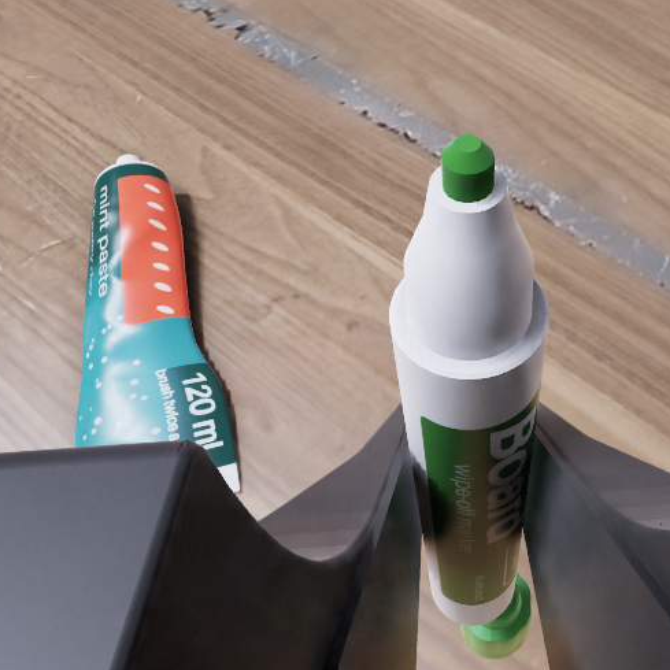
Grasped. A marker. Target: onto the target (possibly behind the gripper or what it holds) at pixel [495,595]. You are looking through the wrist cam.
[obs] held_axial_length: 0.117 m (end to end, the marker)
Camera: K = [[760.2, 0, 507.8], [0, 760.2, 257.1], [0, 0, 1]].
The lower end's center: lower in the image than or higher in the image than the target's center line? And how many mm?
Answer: 0 mm
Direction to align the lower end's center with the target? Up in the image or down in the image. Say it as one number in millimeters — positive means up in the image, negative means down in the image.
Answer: 0
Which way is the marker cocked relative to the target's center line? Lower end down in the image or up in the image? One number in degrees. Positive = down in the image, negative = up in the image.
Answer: +5
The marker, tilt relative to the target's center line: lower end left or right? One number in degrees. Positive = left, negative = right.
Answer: +1
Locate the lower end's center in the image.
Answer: [473, 581]
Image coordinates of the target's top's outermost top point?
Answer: [496, 569]
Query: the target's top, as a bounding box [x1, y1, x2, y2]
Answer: [471, 569, 519, 621]
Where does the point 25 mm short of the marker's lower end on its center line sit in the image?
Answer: [472, 535]
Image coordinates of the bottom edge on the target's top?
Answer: [495, 622]
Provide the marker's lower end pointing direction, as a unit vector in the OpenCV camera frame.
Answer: [-0.03, 0.65, 0.76]
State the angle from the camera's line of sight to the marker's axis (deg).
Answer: 17
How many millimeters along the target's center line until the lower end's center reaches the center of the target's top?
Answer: Hard to tell from nearly end-on: roughly 1 to 20 mm. A look from the side would help.
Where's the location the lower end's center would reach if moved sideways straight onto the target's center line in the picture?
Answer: [496, 580]
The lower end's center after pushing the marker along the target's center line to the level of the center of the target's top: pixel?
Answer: [474, 596]
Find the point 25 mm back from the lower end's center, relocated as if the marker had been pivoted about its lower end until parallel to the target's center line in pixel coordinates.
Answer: [470, 547]
